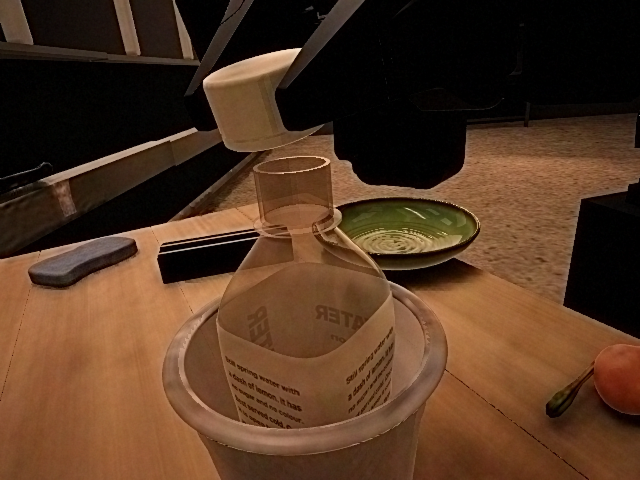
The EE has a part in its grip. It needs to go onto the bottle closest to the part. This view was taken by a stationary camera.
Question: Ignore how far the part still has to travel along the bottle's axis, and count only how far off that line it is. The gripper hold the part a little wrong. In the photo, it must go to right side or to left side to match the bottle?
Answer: Right side
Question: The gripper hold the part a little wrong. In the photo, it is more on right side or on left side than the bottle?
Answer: Left side
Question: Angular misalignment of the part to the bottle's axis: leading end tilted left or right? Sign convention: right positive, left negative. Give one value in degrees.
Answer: +9.7
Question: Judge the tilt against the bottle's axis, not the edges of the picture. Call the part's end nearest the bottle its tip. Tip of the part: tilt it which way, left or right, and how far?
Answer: 9.7° to the left
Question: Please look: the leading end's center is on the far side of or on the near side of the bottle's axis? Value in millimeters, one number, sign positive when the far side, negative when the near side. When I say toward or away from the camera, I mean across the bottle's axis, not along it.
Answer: -3.0
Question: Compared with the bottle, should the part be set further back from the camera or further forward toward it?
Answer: Further back
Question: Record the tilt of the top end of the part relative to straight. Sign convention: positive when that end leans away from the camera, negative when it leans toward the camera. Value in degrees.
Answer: -10.6°
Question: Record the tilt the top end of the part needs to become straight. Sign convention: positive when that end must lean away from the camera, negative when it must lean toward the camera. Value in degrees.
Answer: 10.6°
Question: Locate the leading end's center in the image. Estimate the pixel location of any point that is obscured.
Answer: (276, 129)
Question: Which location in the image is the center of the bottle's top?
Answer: (291, 164)
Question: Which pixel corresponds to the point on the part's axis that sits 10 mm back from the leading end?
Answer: (266, 96)
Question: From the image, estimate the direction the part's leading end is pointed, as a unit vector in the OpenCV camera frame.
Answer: [0.23, 0.81, 0.54]
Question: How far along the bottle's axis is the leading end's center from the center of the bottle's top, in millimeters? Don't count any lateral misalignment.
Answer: 11.5 mm
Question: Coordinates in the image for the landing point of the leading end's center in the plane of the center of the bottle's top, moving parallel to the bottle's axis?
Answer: (280, 167)
